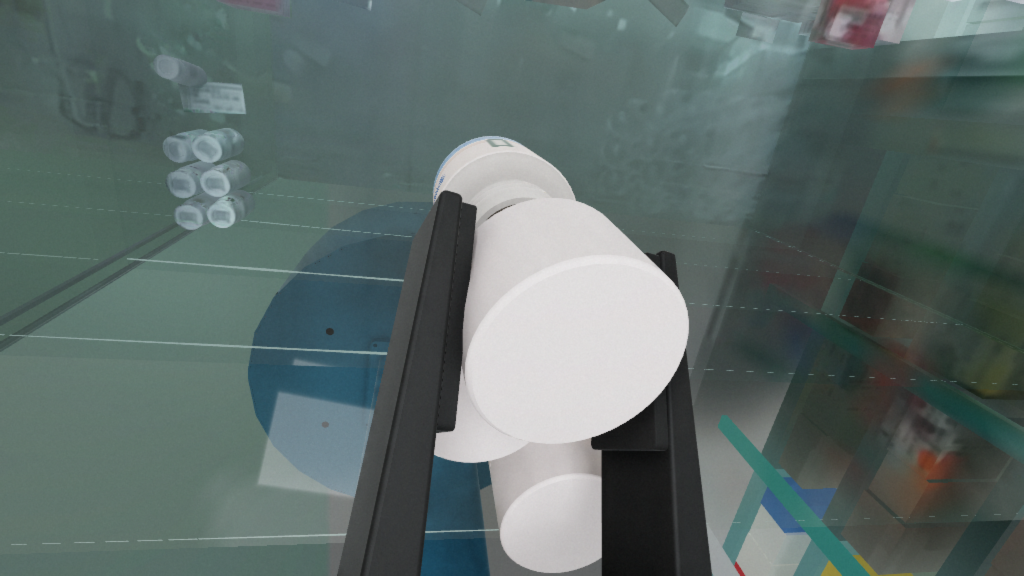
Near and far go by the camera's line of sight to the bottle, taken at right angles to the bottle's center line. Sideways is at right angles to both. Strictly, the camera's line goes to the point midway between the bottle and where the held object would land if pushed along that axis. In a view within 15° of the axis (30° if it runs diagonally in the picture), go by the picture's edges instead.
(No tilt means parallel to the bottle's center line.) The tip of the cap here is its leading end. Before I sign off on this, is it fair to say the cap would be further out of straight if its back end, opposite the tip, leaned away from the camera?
Yes
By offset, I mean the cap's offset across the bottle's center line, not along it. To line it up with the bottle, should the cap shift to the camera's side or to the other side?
the camera's side
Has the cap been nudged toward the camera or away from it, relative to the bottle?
Away from it
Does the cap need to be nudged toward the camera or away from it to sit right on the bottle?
Toward it
